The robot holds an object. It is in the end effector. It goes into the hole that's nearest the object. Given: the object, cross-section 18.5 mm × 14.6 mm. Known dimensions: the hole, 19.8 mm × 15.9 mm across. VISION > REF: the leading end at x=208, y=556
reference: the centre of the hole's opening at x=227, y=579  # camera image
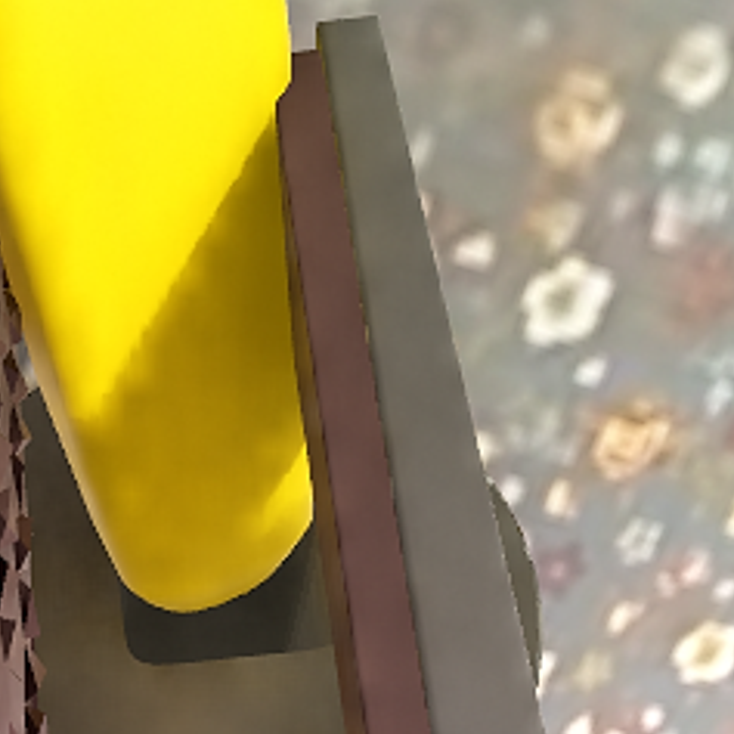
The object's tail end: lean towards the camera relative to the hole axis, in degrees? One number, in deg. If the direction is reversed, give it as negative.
-3
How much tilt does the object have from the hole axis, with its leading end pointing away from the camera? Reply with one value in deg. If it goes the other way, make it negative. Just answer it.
-3
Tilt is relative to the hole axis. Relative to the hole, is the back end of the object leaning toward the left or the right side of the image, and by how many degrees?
Toward the left side, 9 degrees
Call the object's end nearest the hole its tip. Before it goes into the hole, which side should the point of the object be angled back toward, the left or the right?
It should be angled back toward the left.
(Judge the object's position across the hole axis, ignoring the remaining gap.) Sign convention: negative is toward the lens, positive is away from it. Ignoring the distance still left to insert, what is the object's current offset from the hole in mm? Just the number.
-1
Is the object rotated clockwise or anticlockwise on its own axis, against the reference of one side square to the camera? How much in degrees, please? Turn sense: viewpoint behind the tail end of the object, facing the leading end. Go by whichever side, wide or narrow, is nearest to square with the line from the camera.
15 degrees anticlockwise
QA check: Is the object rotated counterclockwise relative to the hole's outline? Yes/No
Yes
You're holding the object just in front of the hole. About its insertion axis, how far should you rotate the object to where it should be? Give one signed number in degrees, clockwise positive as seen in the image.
+16°
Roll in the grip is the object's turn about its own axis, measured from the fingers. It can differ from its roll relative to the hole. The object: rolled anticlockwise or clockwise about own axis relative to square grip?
Anticlockwise
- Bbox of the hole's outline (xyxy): [111, 499, 349, 669]
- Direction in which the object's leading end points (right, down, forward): [0.09, 0.63, 0.77]
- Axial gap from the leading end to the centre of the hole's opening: 5 mm
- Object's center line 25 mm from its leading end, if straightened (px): x=226, y=375
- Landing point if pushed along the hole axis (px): x=205, y=585
